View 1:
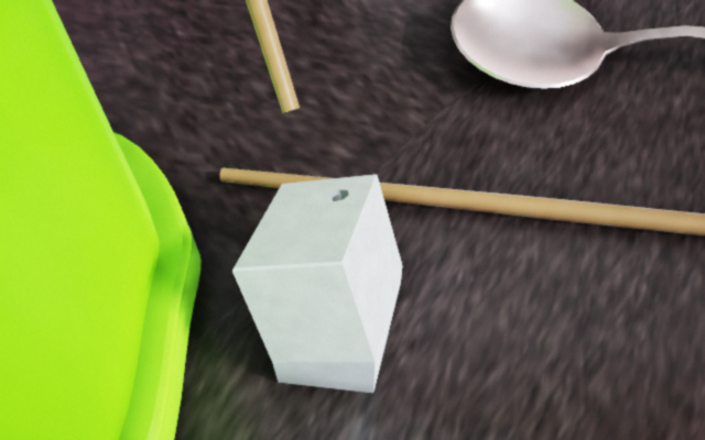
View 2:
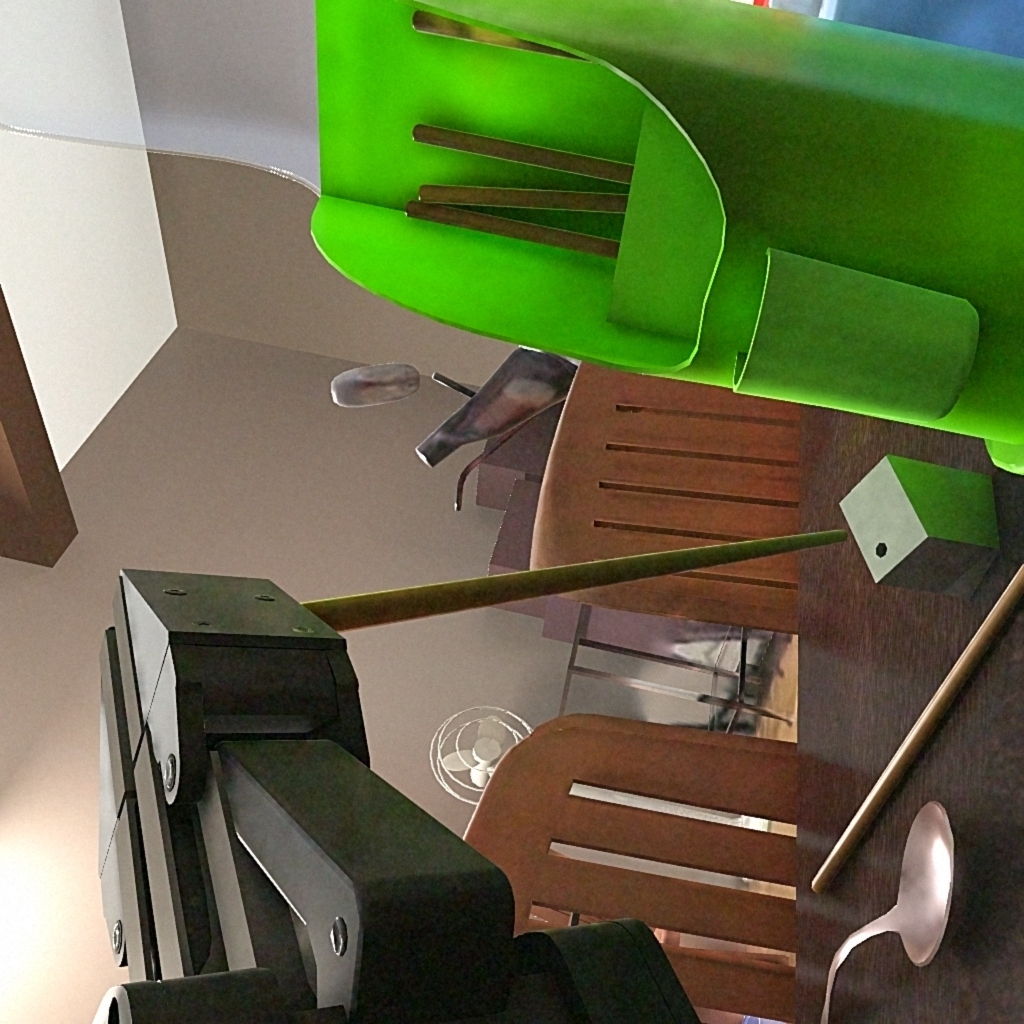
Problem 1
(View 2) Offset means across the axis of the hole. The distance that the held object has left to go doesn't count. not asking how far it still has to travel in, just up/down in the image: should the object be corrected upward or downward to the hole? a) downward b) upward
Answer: a
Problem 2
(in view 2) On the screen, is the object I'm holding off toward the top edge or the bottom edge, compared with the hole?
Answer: top
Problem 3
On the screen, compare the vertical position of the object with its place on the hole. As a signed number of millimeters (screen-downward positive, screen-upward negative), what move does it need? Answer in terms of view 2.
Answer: +3 mm
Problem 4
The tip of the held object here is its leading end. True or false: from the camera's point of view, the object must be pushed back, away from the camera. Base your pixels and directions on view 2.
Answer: True
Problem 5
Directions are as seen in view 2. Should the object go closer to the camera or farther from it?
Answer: Farther
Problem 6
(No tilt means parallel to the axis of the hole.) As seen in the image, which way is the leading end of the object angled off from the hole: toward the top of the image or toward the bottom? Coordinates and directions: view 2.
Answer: top
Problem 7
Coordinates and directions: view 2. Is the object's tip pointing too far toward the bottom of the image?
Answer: No
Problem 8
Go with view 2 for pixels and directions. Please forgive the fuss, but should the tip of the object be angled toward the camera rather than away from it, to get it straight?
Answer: Yes
